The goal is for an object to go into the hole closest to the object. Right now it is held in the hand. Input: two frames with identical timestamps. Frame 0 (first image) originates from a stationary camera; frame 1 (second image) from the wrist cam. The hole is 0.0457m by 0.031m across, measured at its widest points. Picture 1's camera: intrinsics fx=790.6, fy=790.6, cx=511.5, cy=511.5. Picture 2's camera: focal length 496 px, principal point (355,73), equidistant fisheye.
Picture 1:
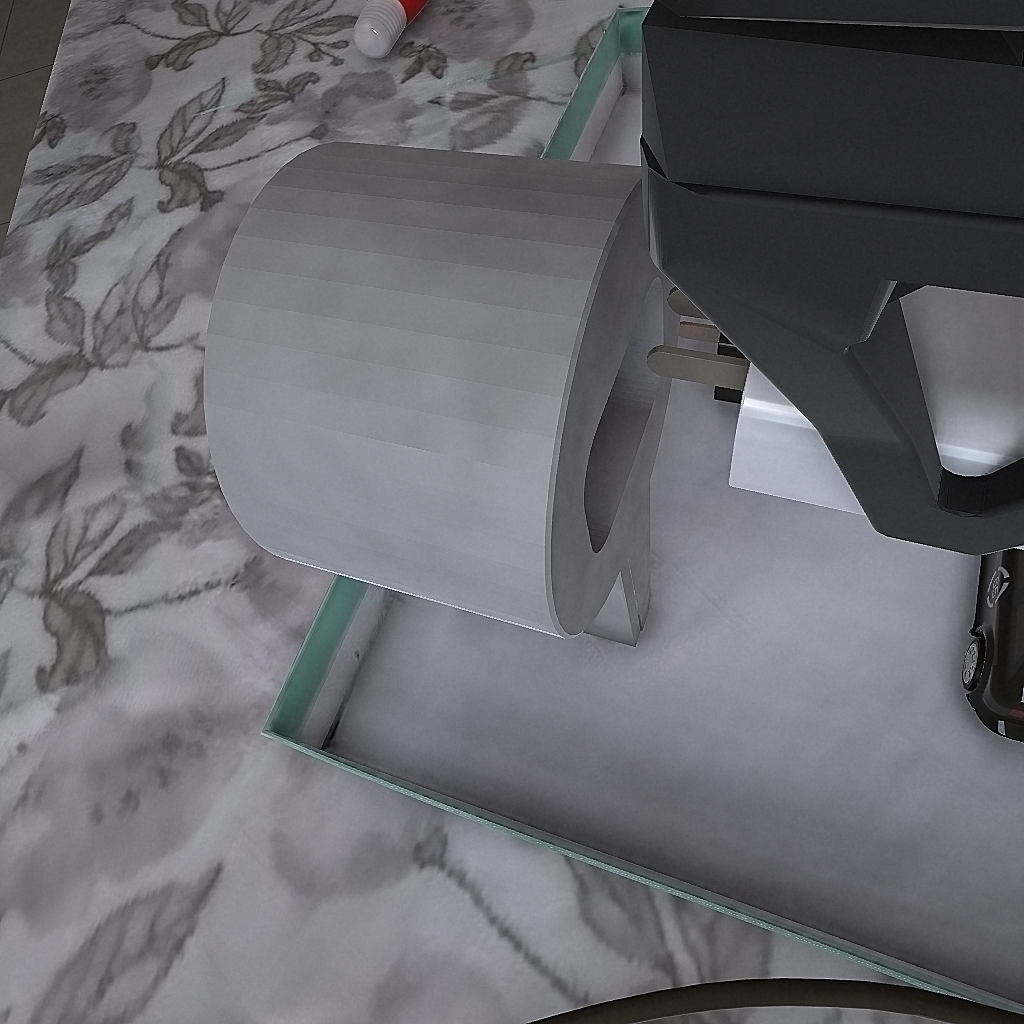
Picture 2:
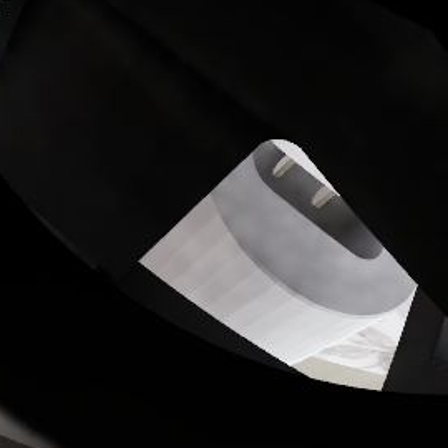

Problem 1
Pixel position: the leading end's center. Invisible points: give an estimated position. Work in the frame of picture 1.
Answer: (657,327)
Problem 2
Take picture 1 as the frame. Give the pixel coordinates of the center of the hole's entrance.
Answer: (628,416)
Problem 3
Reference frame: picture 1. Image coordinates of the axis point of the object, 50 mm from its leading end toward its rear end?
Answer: (1002,383)
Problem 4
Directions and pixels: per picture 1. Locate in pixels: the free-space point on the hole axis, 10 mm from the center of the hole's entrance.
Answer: (686,427)
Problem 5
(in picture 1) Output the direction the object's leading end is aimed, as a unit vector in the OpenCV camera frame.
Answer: [-0.93, -0.23, 0.30]
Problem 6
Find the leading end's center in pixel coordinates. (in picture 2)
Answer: (294,188)
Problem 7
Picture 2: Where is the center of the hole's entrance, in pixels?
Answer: (326,187)
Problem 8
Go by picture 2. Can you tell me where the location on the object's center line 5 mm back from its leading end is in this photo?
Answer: (306,177)
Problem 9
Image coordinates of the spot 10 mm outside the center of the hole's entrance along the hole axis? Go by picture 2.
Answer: (349,168)
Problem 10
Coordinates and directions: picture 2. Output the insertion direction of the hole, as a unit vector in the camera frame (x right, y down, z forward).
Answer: [-0.65, 0.65, 0.40]
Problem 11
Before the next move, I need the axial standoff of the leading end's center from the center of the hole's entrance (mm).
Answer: 2.8 mm
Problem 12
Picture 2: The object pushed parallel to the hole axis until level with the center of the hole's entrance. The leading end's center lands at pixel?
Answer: (288,194)
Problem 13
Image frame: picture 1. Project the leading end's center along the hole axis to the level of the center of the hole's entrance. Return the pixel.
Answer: (640,324)
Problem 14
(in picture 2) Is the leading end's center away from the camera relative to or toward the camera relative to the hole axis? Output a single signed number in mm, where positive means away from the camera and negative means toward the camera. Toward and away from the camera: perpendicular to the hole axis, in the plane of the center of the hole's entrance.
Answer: -14.8
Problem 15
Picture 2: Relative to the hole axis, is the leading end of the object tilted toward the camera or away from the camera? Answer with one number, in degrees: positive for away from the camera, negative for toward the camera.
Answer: -1
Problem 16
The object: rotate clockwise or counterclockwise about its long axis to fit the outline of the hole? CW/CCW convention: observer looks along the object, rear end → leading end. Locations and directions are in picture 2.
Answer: clockwise
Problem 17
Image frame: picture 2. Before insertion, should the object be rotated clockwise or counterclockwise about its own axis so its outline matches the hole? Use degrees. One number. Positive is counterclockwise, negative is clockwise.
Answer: -2
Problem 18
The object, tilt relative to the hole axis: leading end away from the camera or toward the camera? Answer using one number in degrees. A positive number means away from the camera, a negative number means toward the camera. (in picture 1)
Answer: -1
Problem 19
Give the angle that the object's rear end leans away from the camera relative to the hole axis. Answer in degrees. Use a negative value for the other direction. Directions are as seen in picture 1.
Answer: 1
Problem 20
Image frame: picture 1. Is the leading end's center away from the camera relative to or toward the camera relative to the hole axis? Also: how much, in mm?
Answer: toward, 4.3 mm
